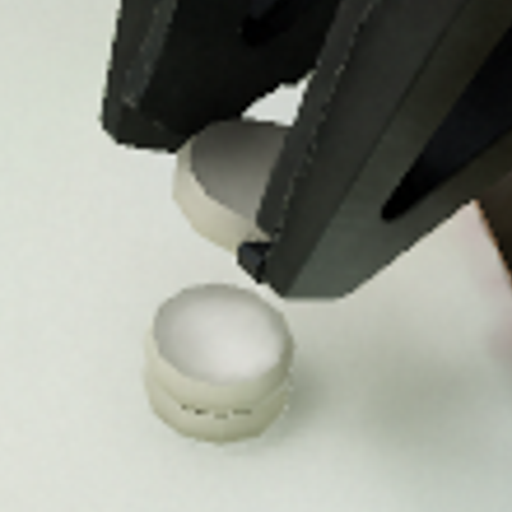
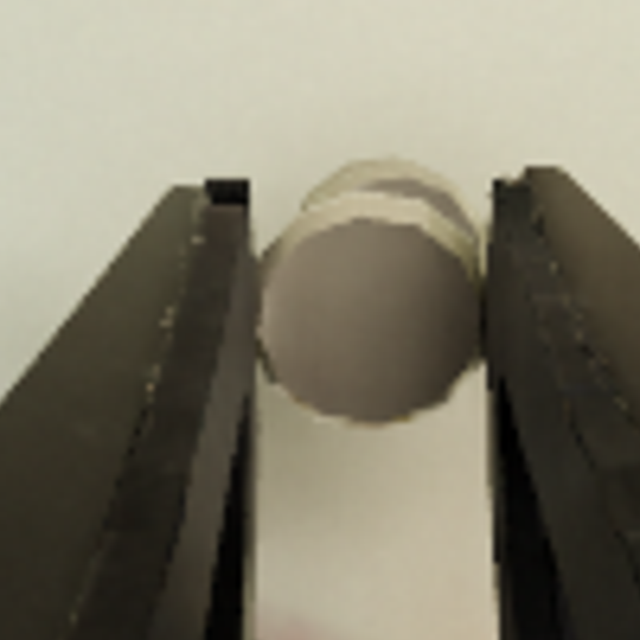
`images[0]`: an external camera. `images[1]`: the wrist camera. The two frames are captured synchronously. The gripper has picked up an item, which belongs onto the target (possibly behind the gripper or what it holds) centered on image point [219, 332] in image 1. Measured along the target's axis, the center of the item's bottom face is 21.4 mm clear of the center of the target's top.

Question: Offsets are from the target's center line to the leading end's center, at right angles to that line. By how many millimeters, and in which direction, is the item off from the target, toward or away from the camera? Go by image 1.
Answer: 2.8 mm toward the camera
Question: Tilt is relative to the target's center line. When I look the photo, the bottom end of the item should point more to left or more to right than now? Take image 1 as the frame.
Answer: right
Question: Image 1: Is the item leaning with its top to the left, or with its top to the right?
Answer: Top to the right
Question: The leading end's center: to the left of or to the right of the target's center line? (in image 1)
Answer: Right
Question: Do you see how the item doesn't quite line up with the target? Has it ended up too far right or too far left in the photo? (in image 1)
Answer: It's ended up too far right.
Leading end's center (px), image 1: [255, 204]
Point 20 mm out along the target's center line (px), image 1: [226, 192]
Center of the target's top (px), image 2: [395, 262]
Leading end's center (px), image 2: [369, 304]
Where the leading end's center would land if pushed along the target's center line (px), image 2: [347, 265]
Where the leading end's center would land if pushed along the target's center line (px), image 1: [245, 354]
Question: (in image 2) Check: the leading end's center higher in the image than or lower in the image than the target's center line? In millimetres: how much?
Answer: 0.2 mm lower
